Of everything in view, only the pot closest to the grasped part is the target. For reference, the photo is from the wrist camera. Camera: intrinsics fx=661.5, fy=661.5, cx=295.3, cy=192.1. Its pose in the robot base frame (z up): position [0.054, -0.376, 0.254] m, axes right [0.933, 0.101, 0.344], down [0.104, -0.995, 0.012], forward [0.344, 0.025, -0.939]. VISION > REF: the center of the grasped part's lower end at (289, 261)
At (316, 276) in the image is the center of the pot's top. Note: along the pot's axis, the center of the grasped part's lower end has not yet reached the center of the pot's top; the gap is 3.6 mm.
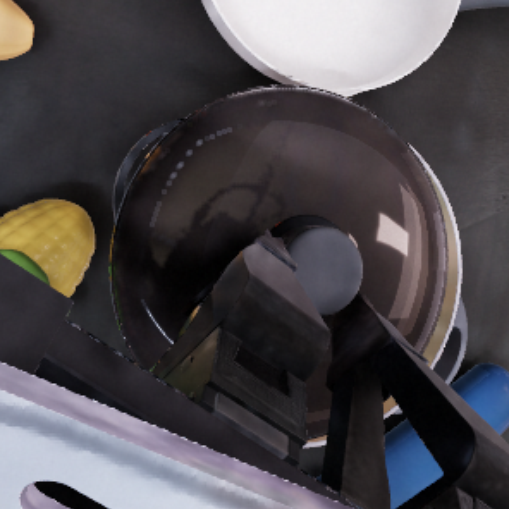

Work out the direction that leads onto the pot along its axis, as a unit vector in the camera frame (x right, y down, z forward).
[-0.34, -0.01, 0.94]
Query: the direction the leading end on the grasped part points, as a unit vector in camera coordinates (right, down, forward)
[-0.35, 0.02, 0.94]
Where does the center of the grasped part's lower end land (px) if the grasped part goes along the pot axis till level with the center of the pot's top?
(285, 260)
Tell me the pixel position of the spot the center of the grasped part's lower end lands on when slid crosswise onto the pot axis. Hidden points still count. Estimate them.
(320, 278)
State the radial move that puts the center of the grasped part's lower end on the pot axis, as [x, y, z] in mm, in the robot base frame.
[11.8, -4.9, 0.0]
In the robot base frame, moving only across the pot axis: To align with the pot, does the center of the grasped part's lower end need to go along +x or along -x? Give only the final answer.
+x
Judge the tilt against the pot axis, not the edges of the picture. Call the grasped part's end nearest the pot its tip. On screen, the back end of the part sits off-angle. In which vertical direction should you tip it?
Down
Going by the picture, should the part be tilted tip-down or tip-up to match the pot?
tip-up
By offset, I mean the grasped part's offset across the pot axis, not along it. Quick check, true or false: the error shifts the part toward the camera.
True
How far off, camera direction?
13 mm too close to the camera.
